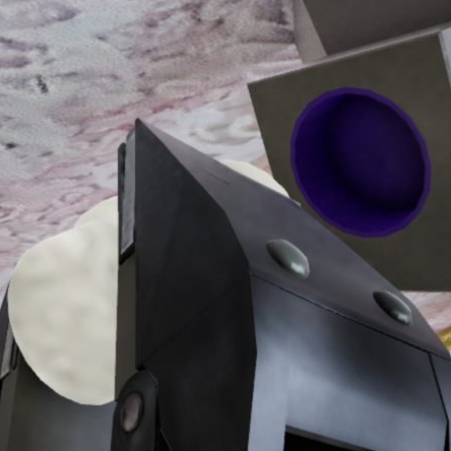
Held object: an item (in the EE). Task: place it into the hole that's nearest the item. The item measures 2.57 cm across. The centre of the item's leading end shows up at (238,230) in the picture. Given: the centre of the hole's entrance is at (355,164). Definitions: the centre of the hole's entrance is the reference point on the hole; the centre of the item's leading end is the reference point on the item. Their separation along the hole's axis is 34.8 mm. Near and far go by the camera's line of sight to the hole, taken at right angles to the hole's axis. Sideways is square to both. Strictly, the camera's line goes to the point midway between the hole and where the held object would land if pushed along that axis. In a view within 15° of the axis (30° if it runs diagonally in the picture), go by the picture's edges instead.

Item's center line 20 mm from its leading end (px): (172,267)
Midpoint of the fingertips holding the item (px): (151,243)
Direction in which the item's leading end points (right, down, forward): [0.56, -0.23, 0.79]
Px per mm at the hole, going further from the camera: 4.2
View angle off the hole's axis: 34°
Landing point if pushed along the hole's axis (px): (342,171)

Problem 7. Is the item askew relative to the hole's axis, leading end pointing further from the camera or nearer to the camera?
Further

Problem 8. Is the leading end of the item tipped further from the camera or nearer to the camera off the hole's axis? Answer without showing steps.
Further

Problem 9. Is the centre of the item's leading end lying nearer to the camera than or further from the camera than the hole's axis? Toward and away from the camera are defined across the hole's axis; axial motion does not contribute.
Further

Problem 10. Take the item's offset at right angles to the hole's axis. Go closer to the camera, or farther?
Closer.
